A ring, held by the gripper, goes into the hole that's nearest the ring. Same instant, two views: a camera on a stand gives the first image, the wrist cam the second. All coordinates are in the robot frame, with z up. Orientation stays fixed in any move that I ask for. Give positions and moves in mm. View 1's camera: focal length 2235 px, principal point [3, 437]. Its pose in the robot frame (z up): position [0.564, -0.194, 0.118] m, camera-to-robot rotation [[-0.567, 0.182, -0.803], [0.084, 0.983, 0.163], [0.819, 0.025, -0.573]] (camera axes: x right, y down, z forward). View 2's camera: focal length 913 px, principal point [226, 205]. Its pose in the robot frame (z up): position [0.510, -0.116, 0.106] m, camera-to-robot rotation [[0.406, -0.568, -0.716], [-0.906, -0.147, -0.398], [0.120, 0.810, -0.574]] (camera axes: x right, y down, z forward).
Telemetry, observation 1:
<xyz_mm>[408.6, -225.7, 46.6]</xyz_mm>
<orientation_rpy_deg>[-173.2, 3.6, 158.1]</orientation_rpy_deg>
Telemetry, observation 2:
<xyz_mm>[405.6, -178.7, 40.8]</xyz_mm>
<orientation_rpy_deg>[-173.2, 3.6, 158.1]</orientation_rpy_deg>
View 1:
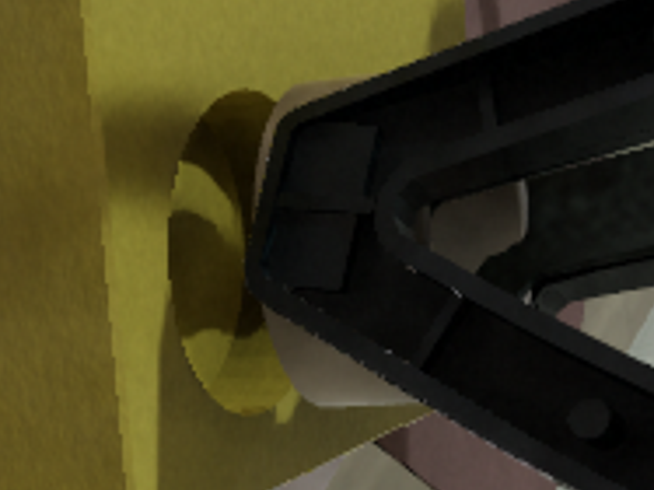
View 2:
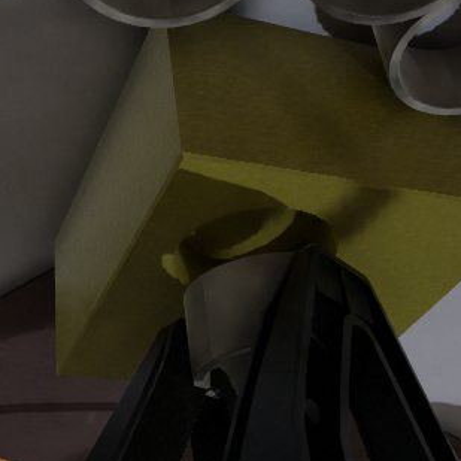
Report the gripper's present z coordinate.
40.8 mm

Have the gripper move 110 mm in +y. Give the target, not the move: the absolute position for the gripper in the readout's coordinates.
[405.6, -68.7, 40.8]

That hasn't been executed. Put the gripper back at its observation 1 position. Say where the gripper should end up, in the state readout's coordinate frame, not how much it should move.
[408.6, -225.7, 46.6]
